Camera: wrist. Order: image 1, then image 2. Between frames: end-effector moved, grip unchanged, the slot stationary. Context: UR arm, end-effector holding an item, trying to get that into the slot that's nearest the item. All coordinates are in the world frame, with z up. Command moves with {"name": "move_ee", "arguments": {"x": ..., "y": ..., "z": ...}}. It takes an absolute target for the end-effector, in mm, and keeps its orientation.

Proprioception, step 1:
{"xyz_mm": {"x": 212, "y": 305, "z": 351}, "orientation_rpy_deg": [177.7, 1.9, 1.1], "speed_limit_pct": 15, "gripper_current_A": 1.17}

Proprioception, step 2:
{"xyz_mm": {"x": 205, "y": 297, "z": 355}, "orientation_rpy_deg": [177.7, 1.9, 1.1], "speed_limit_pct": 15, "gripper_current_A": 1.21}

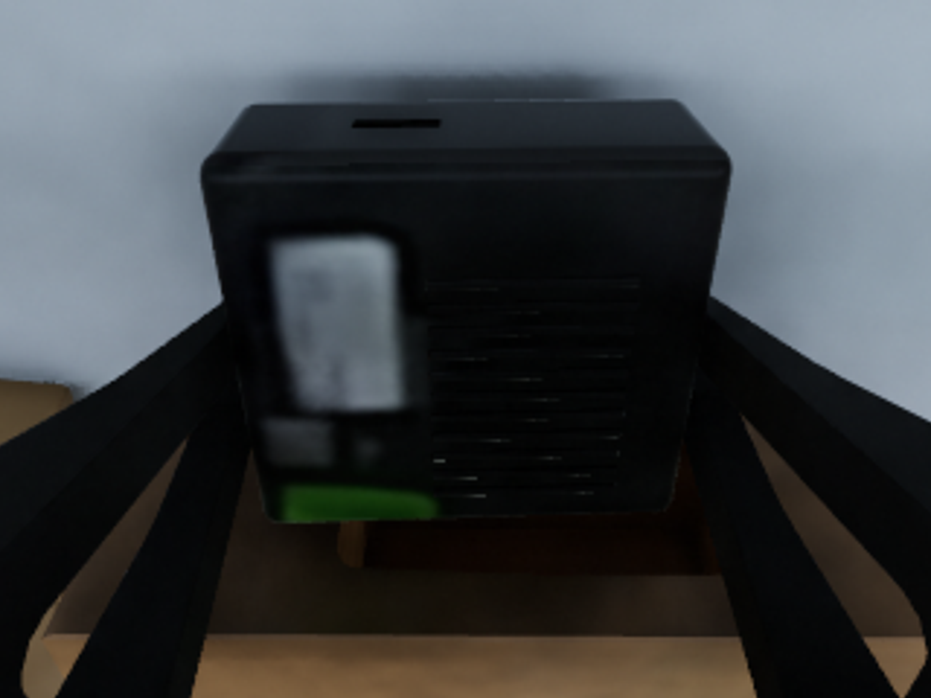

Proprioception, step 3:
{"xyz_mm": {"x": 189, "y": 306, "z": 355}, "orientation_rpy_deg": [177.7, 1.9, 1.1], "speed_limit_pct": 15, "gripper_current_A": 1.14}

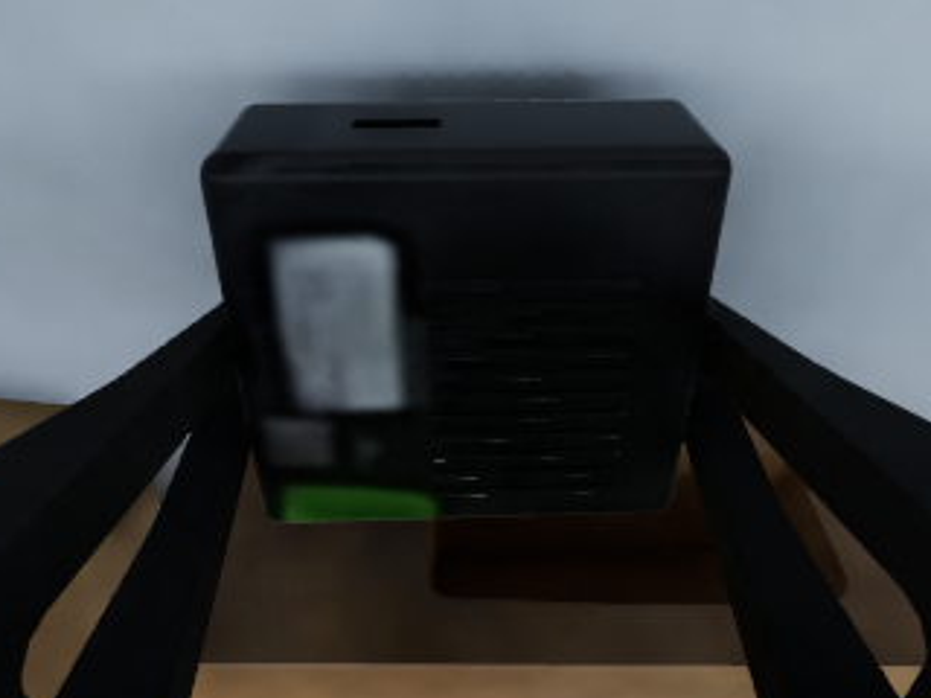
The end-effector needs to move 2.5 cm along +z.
{"name": "move_ee", "arguments": {"x": 189, "y": 306, "z": 380}}
